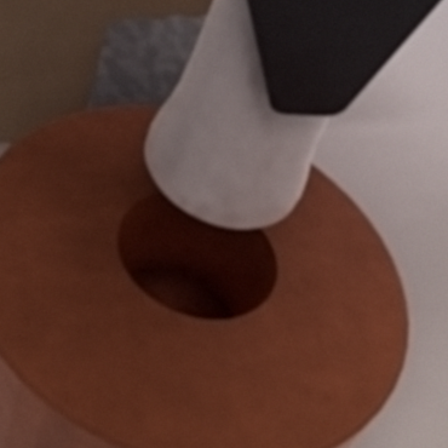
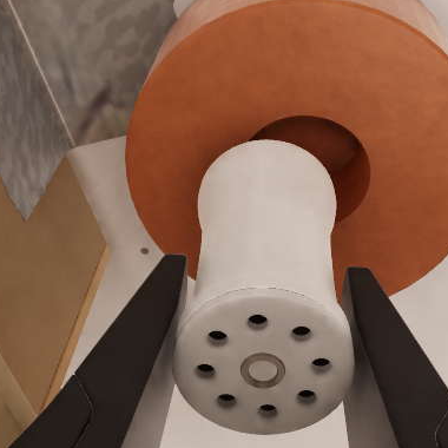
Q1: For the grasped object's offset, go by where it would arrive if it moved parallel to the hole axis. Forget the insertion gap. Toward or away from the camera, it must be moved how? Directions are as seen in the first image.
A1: Toward the camera

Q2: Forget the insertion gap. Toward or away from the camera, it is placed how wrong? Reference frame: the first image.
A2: Too far away from the camera

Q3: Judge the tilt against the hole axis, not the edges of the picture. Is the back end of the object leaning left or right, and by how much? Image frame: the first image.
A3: Right, 2°

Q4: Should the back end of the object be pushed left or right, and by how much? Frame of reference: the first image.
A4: Left, 2°

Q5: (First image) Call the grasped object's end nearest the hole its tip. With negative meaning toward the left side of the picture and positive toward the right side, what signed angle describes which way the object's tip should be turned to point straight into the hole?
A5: +2°
